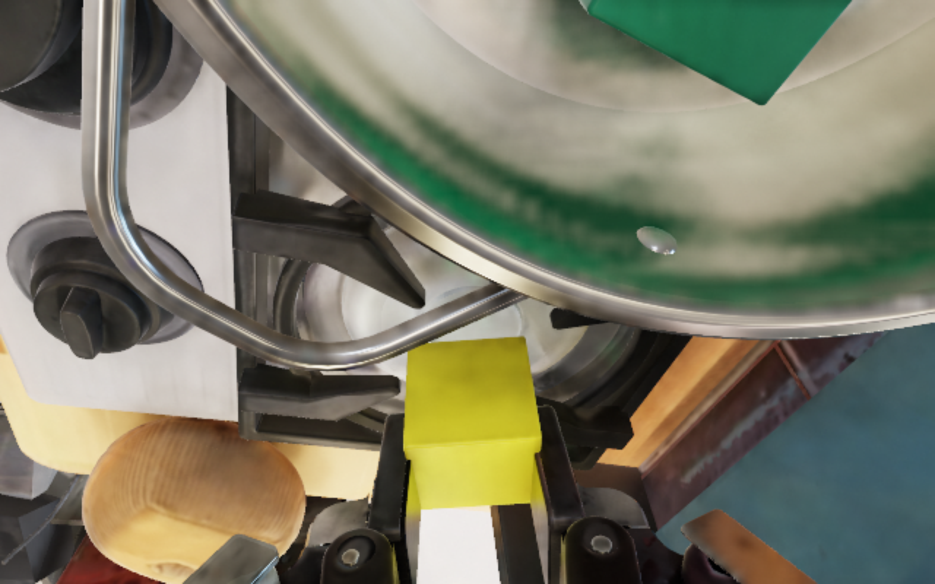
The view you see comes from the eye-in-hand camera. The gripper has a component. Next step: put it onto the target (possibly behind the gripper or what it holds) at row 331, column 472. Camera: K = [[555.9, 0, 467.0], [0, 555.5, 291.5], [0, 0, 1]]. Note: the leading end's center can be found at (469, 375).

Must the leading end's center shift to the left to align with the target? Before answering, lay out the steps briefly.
Leading end at (469, 375), target at (472, 331)
Gap along the axis ≈ 22.2 mm
Pushed straight on, it lands at (464, 316)
Its miss has a component of 6.5 px to the left
Scale that way ≈ 3.35 px/mm
Offset = 6.5 / 3.35 = 1.9 mm
Final answer: no
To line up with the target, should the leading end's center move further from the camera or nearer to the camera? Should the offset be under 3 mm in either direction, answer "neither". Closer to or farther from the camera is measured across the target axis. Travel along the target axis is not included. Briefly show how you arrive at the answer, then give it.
Leading end at (469, 375), target at (472, 331)
Gap along the axis ≈ 22.2 mm
Pushed straight on, it lands at (464, 316)
Its miss has a component of 16.2 px nearer to the camera
Scale that way ≈ 2.34 px/mm
Offset = 16.2 / 2.34 = 6.9 mm
Final answer: further
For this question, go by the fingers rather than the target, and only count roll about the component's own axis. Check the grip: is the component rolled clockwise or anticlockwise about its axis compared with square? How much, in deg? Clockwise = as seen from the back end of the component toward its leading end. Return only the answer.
1 degree anticlockwise
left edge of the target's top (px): (423, 335)
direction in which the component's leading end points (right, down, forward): [-0.05, -0.69, 0.73]
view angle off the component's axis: 52 degrees
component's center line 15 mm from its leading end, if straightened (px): (472, 423)
